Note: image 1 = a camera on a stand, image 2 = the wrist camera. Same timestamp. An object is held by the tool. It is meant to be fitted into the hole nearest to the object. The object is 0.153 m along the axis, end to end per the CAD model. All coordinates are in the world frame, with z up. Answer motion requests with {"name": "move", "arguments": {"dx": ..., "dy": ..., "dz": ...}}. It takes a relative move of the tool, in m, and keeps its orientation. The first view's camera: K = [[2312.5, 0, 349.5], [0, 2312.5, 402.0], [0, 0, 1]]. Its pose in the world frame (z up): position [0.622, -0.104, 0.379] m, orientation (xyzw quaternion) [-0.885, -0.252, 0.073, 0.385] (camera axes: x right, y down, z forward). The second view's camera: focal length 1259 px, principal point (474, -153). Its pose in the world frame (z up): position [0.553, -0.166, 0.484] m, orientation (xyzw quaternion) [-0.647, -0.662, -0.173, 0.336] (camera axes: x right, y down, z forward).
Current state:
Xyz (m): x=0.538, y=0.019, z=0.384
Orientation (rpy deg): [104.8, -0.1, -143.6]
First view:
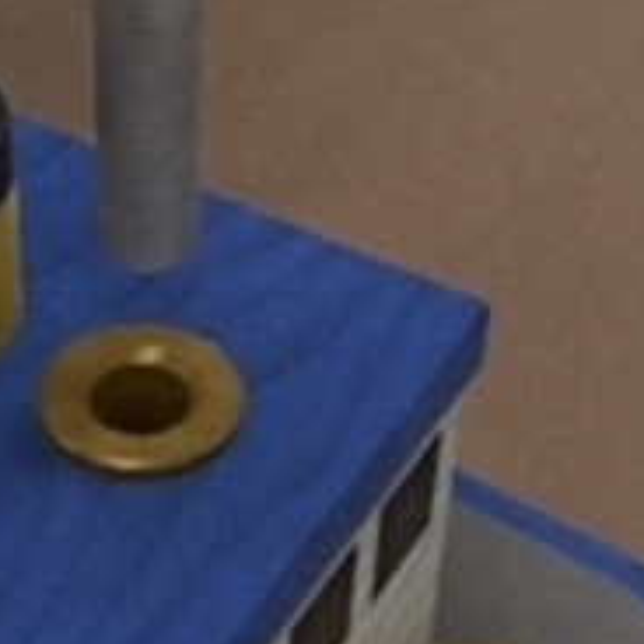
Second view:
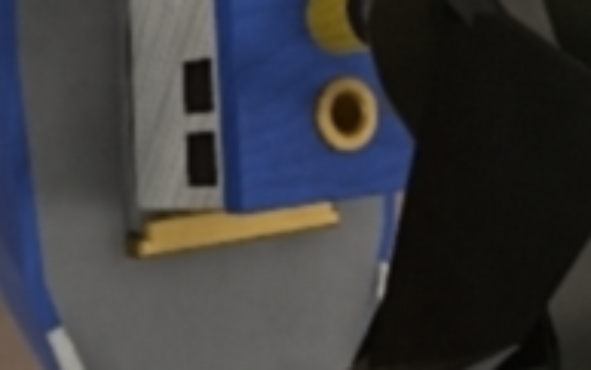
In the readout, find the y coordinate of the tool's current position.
0.019 m
